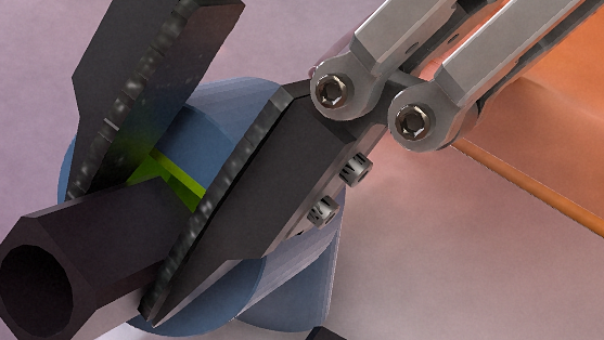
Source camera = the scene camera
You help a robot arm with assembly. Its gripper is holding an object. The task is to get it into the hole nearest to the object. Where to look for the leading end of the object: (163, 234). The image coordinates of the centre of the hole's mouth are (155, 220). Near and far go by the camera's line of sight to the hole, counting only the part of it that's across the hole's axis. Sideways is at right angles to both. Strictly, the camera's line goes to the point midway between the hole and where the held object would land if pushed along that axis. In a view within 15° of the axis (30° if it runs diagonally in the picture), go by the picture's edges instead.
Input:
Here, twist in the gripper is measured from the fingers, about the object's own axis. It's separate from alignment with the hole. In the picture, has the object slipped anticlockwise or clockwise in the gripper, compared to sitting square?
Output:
clockwise
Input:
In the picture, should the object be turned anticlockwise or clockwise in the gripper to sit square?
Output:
anticlockwise
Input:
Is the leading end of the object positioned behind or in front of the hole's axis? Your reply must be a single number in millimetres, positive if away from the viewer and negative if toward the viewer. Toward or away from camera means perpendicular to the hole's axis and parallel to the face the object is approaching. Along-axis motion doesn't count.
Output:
-1
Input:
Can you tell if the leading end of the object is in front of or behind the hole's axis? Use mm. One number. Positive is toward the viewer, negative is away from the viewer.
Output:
1
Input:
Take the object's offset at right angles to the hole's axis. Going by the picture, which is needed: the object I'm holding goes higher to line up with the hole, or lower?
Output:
higher
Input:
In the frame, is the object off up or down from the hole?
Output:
down
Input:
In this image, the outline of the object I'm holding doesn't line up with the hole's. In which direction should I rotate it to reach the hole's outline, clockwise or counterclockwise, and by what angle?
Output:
Counterclockwise, 10°.
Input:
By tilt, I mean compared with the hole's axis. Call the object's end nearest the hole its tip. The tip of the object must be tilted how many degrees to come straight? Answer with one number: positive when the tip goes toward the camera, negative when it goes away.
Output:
-2°
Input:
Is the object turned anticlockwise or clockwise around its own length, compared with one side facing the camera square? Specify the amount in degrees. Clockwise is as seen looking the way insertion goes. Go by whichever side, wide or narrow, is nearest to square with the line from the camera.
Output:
20 degrees anticlockwise
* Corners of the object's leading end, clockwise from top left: (159, 169), (220, 240), (167, 297), (110, 229)
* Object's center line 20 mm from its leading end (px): (103, 261)
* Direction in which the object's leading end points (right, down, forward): [0.46, -0.19, 0.87]
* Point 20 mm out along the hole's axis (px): (97, 244)
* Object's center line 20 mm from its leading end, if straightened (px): (106, 261)
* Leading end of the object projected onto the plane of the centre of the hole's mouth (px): (167, 233)
